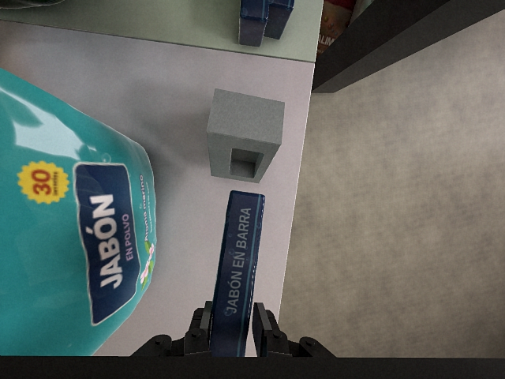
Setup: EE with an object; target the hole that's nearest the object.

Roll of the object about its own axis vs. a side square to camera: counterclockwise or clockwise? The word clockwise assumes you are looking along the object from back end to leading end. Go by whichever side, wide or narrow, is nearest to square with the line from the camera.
Clockwise
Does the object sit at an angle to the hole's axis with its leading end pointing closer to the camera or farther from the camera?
Closer
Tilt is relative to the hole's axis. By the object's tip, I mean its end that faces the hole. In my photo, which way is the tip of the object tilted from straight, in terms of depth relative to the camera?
Toward the camera
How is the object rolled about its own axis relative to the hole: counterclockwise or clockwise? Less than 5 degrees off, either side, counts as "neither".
neither
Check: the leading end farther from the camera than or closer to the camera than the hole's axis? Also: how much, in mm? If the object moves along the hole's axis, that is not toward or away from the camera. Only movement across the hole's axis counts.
Hard to tell from this view: probably between 28.0 mm closer and 16.0 mm closer. I'd look again from closer, or from another side.
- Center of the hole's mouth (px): (244,165)
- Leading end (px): (244,195)
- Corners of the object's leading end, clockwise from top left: (230,188), (266,194), (254,200), (229,196)
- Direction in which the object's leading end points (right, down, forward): [0.14, -0.98, 0.14]
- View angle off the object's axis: 84 degrees
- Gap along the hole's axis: 37.1 mm
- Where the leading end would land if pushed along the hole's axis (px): (249,158)
